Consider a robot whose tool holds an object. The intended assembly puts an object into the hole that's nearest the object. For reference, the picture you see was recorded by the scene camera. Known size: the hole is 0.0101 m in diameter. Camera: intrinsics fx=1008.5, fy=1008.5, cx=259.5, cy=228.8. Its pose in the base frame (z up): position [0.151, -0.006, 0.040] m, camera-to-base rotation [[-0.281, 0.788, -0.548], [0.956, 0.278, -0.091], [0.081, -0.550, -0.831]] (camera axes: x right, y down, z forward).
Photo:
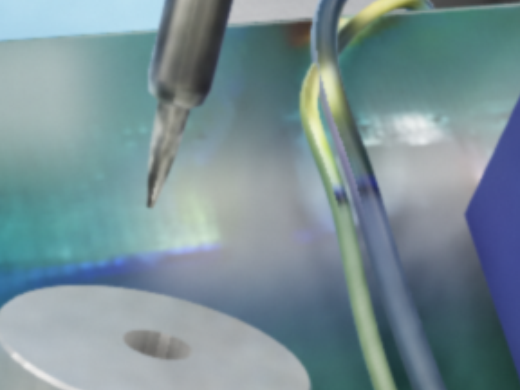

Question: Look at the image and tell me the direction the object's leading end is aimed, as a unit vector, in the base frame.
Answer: [0.71, 0.01, -0.71]
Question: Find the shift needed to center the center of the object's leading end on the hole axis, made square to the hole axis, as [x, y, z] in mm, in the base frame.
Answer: [-3.8, 4.6, -3.6]
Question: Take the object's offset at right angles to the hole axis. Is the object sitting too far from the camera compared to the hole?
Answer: No
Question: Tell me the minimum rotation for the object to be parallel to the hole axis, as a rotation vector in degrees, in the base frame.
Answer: [0, 2, 0]
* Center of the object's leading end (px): [150, 207]
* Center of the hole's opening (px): [157, 344]
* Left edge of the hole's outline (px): [122, 336]
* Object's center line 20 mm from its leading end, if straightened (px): [185, 61]
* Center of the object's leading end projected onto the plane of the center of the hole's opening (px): [116, 346]
